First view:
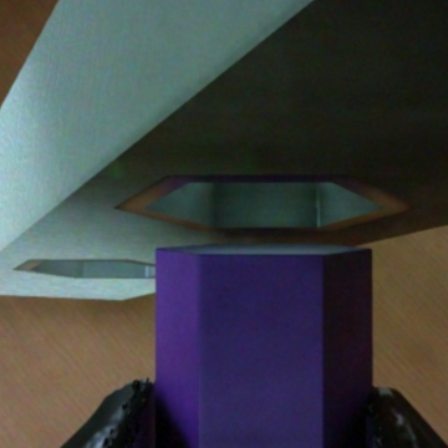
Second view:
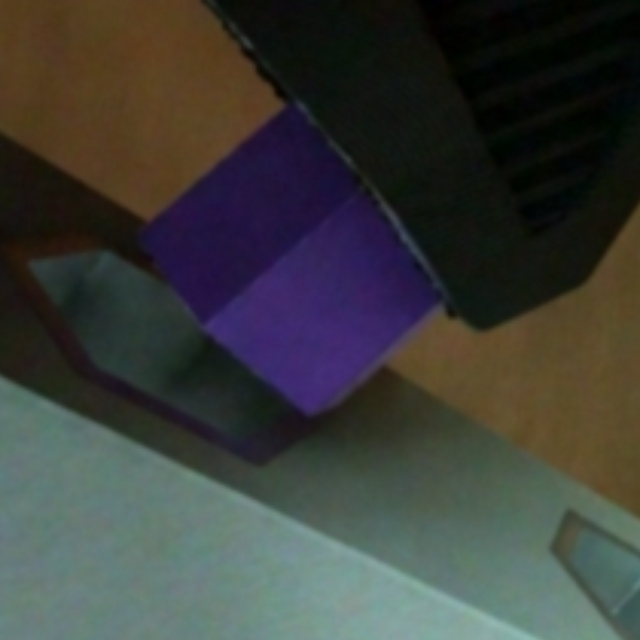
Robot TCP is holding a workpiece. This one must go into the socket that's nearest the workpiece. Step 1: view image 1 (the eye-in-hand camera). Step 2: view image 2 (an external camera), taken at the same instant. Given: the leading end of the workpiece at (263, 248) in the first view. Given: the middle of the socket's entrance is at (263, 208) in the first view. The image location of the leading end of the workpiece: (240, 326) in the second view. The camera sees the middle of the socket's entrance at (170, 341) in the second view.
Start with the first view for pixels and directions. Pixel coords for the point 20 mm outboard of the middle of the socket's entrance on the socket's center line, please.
(262, 373)
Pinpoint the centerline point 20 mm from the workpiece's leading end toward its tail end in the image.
(263, 400)
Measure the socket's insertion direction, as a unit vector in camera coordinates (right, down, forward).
[0.00, -0.98, 0.22]
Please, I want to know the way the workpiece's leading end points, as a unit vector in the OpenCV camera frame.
[0.00, -1.00, 0.01]
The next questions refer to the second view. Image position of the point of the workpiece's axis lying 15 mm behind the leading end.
(347, 233)
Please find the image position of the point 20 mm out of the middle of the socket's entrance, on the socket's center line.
(293, 197)
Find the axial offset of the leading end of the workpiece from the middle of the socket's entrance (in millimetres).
4.0 mm
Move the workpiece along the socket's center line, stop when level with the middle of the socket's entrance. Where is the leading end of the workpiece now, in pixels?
(217, 353)
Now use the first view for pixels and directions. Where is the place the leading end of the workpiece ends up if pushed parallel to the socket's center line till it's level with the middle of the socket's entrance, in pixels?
(263, 218)
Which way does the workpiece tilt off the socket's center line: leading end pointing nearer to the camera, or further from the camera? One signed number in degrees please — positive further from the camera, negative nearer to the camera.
-12
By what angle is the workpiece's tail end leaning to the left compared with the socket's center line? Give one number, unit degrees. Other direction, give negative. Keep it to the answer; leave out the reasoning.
0
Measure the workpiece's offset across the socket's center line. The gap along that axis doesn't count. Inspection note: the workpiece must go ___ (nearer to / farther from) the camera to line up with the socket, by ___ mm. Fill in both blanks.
Nearer to, 6.3 mm
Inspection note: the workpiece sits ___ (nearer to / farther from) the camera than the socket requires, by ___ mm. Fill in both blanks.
Farther from, 6.3 mm
